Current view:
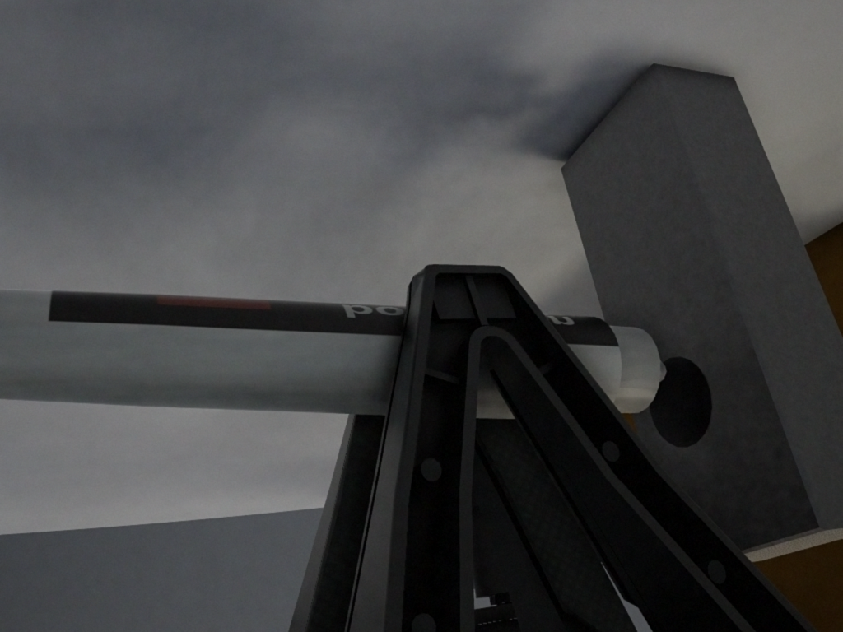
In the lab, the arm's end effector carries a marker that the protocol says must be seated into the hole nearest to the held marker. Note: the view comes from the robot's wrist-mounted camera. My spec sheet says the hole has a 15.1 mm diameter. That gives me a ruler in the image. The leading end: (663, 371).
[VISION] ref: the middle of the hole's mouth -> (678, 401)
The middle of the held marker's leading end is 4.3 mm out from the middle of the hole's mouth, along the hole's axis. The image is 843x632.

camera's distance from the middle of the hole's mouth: 14.4 cm

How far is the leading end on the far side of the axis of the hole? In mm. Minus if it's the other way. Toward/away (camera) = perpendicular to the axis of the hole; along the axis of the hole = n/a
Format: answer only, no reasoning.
-1.6

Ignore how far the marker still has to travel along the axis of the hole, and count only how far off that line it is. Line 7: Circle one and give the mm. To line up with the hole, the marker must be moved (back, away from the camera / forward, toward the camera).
Back, away from the camera, 1.6 mm
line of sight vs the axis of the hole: 49°

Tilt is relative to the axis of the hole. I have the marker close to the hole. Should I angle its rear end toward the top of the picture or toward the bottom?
Bottom

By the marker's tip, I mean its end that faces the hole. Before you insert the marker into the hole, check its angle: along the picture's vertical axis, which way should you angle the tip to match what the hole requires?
Up

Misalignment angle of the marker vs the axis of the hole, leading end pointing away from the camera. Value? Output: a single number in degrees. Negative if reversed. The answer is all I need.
-2

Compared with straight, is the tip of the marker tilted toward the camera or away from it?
The tip is tilted 2° toward the camera.
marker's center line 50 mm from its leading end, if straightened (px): (379, 377)
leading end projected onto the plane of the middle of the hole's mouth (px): (683, 371)

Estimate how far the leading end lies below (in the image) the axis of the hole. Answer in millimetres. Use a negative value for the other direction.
-5.1

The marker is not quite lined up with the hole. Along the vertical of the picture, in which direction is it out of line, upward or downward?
Upward
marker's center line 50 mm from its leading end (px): (376, 359)
